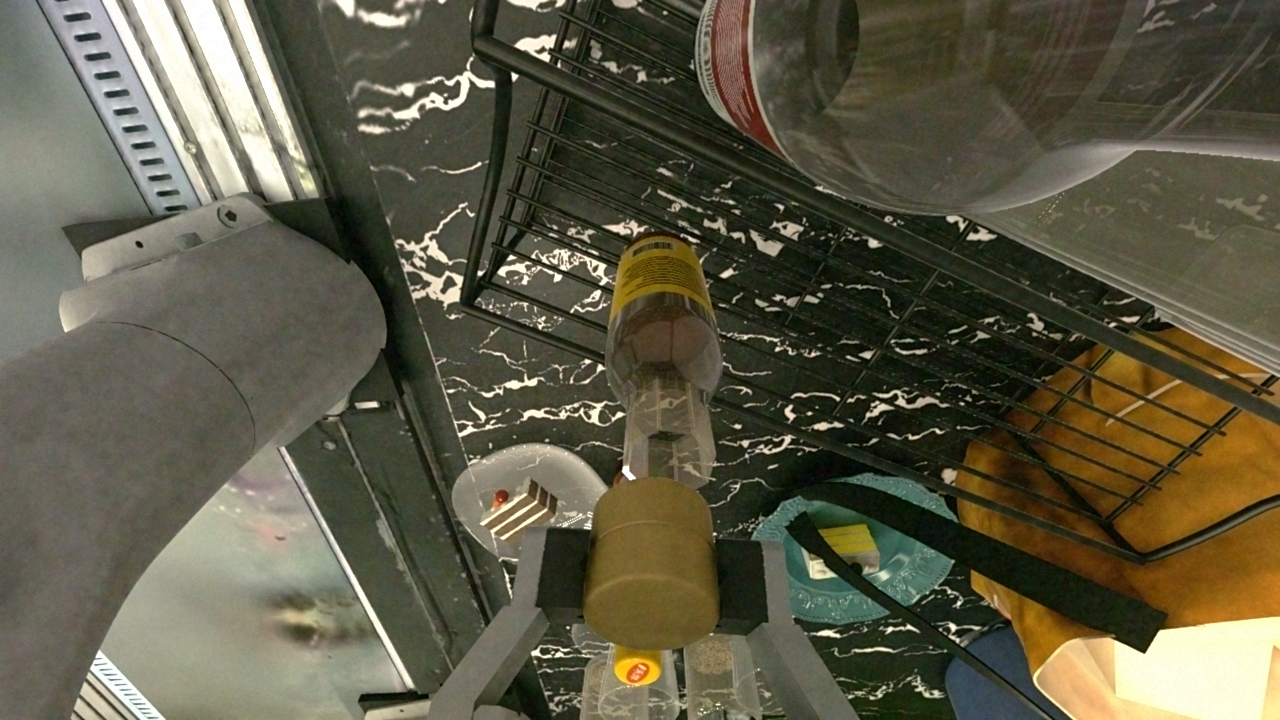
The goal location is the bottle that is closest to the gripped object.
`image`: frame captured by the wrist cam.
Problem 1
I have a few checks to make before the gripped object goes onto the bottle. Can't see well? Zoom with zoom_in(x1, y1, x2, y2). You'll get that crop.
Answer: zoom_in(470, 360, 800, 690)
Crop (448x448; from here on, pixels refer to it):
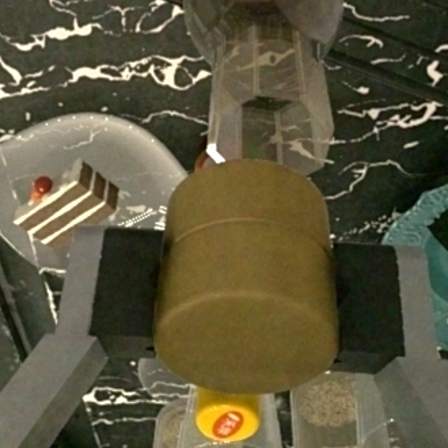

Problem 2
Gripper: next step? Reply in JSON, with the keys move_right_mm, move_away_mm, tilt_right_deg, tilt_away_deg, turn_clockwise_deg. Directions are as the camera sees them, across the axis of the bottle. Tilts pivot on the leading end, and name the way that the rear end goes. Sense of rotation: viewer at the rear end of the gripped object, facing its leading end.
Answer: {"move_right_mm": 4.6, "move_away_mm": -10.0, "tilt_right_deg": 1, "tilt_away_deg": -5, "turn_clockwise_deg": 0}
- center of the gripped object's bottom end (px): [246, 213]
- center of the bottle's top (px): [269, 140]
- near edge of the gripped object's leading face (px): [244, 156]
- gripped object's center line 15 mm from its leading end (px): [246, 285]
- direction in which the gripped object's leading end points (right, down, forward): [0.02, -0.56, 0.83]
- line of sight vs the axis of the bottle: 40°
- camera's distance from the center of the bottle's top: 13.8 cm
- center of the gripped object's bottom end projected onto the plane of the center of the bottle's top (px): [246, 181]
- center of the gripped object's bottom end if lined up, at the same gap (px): [271, 171]
